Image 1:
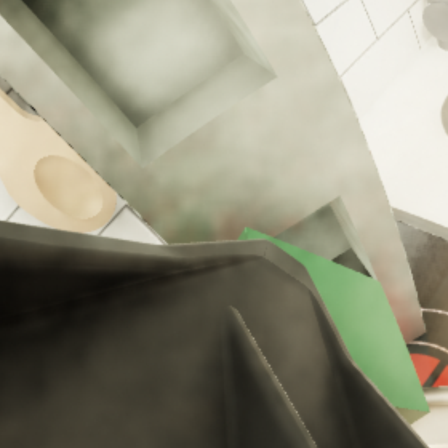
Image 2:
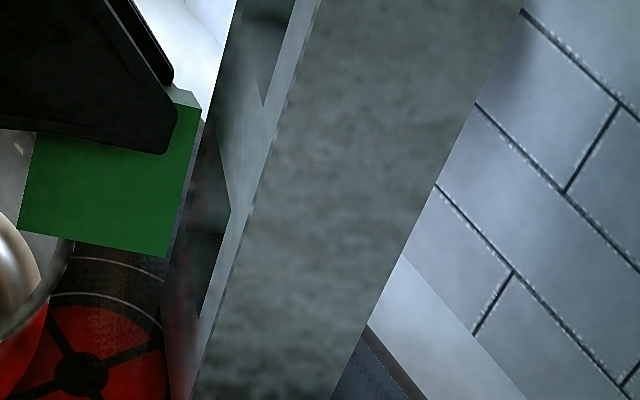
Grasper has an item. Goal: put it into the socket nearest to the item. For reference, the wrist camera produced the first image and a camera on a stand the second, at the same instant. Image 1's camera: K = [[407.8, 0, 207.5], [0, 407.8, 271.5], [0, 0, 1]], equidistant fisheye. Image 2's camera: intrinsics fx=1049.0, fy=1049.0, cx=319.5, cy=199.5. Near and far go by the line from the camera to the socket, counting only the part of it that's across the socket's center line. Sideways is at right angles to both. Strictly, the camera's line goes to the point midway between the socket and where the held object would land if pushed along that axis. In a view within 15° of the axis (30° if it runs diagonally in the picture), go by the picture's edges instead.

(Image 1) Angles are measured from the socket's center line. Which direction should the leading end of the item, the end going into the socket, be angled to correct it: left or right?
left

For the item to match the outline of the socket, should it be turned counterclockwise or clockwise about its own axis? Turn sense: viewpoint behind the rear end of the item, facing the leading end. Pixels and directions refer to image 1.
Clockwise

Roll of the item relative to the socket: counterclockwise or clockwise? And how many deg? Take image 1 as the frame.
31° counterclockwise

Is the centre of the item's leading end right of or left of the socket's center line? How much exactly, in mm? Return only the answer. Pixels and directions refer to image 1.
8.1 mm left

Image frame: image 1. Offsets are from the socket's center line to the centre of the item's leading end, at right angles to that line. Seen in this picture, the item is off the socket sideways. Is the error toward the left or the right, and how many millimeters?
Toward the left, 8.1 mm

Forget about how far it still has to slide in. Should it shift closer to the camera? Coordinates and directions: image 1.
No

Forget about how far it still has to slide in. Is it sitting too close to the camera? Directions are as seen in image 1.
Yes
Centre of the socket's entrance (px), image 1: [316, 279]
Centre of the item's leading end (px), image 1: [288, 293]
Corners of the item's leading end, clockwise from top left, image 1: [245, 226], [379, 281], [317, 342], [192, 306]
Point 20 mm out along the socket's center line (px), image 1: [347, 334]
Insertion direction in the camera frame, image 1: [-0.20, -0.65, 0.73]
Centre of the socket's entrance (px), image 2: [205, 222]
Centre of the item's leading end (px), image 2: [179, 172]
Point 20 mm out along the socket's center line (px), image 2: [130, 220]
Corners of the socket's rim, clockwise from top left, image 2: [213, 121], [231, 211], [198, 320], [184, 232]
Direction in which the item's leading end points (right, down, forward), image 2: [0.94, 0.20, 0.27]
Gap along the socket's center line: 8.3 mm
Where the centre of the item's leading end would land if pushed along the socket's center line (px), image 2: [210, 173]
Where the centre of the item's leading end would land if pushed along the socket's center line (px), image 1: [277, 271]
